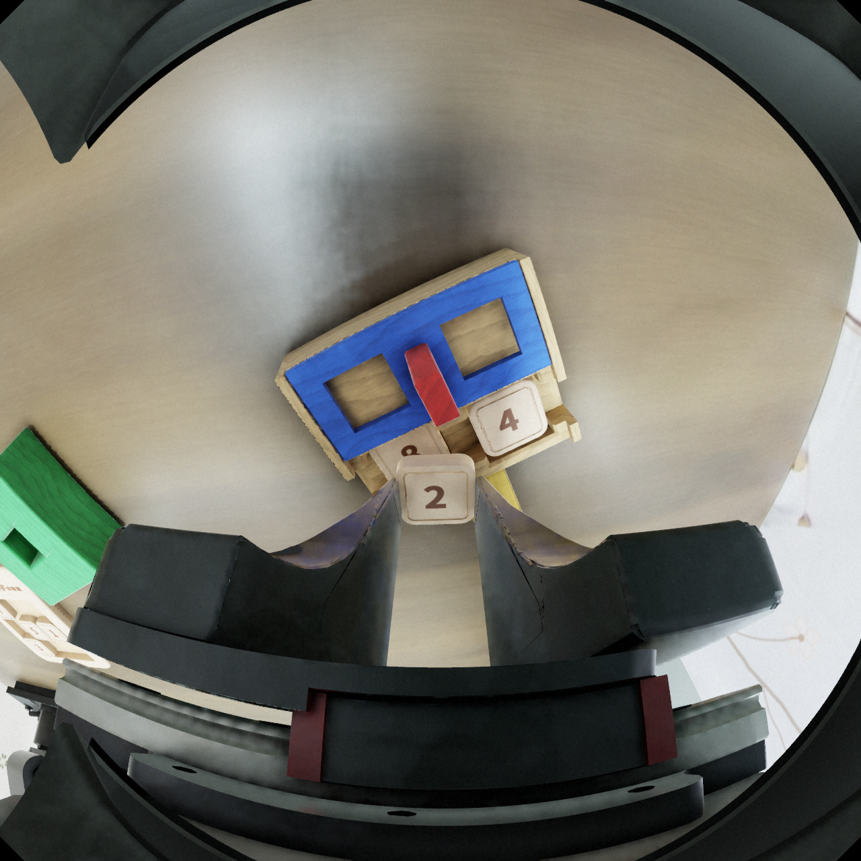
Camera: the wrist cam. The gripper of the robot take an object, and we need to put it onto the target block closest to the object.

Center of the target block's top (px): [411, 455]
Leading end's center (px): [436, 484]
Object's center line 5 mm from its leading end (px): [436, 492]
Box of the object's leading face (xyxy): [395, 452, 474, 512]
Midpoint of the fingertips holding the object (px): [436, 473]
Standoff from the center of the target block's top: 16.1 mm
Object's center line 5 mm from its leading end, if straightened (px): [439, 493]
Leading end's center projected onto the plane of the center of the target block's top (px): [429, 459]
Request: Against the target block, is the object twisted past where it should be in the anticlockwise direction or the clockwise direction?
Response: clockwise
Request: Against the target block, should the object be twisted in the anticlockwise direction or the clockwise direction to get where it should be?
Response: anticlockwise
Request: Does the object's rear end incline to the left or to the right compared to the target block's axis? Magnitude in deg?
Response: Left, 10°
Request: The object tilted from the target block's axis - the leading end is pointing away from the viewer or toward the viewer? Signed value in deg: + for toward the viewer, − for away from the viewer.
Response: -4
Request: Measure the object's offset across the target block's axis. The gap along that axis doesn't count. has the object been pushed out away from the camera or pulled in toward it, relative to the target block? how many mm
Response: pushed out away from the camera, 4.3 mm
